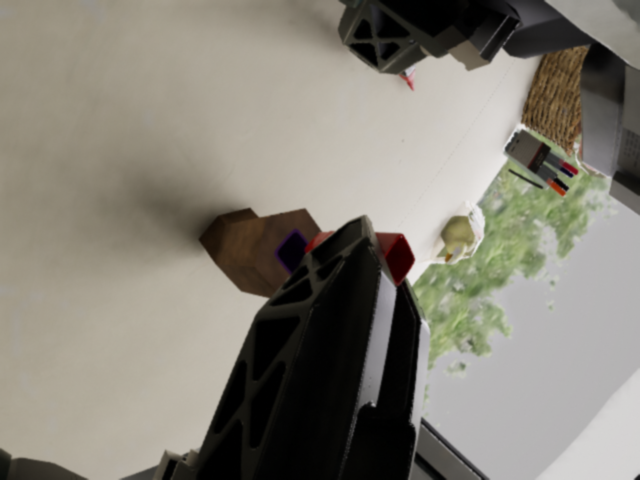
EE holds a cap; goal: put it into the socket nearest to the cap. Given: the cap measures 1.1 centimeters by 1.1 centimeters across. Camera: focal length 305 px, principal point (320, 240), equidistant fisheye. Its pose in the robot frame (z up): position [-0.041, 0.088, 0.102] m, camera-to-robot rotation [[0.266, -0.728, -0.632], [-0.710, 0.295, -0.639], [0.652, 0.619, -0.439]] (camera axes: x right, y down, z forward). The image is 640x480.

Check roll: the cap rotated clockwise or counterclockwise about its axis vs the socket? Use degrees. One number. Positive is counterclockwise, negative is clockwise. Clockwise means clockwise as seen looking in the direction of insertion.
-1
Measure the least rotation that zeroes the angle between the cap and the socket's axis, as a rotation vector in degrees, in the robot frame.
[3, 4, -3]
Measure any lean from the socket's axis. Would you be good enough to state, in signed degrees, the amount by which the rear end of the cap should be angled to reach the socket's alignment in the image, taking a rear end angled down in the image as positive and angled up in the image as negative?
-5°
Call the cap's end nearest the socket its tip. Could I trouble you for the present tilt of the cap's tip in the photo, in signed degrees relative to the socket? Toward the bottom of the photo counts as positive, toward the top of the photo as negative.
-5°
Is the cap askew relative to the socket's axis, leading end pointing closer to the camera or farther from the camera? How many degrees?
Farther, 3 deg
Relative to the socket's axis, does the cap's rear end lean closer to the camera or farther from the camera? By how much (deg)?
Closer, 3 deg
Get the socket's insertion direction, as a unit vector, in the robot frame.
[-0.68, -0.02, -0.73]
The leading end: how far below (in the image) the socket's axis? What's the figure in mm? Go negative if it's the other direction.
-1.0
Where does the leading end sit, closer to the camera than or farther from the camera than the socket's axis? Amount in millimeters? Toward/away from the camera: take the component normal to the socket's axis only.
Farther, 1.5 mm
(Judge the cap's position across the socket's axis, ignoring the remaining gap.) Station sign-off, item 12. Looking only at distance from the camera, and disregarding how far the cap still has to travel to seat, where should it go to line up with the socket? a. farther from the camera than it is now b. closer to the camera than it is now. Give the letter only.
b
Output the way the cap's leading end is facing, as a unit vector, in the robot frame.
[-0.63, -0.10, -0.77]
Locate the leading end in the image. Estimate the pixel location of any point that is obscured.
(318, 250)
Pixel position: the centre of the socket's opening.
(295, 253)
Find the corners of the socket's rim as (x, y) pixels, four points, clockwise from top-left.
(295, 229), (314, 253), (295, 277), (275, 253)
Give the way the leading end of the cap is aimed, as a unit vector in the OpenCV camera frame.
[-0.60, -0.04, 0.80]
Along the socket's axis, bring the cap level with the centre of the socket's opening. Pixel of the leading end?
(298, 250)
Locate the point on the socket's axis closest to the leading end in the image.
(315, 253)
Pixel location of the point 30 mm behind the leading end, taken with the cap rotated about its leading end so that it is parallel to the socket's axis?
(389, 248)
